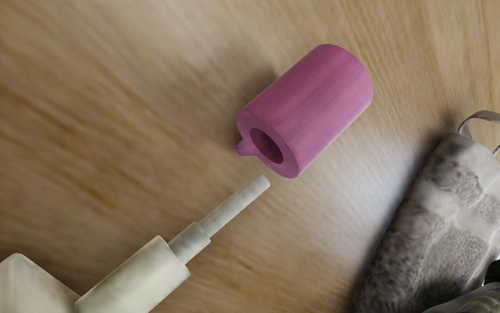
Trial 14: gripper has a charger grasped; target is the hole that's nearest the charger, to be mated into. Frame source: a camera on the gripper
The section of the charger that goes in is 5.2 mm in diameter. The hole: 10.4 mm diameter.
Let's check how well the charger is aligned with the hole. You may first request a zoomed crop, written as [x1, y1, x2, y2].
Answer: [120, 50, 360, 290]
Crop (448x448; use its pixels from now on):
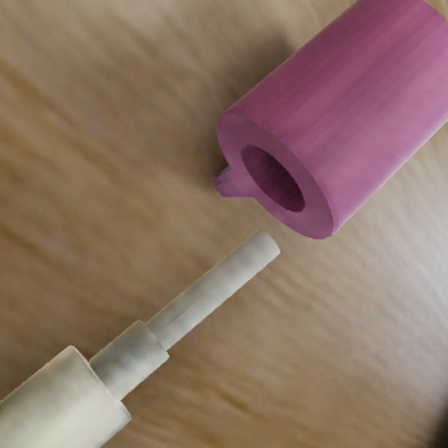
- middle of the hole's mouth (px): x=272, y=179
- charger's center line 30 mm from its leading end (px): x=48, y=425
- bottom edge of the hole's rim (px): x=302, y=211
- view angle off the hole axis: 69 degrees
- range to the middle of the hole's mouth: 7.4 cm
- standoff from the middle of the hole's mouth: 5.8 mm
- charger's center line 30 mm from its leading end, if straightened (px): x=60, y=441
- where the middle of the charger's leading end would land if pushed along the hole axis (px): x=303, y=208
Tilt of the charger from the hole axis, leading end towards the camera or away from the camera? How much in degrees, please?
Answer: towards, 1 degree
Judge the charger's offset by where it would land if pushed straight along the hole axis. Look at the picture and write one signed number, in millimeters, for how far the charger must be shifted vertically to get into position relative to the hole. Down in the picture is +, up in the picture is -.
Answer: -5.0 mm
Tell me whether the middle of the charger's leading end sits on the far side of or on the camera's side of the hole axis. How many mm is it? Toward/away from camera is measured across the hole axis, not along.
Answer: camera's side, 0.9 mm
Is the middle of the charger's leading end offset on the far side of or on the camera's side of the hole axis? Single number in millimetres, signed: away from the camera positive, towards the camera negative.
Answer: -0.9
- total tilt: 4 degrees
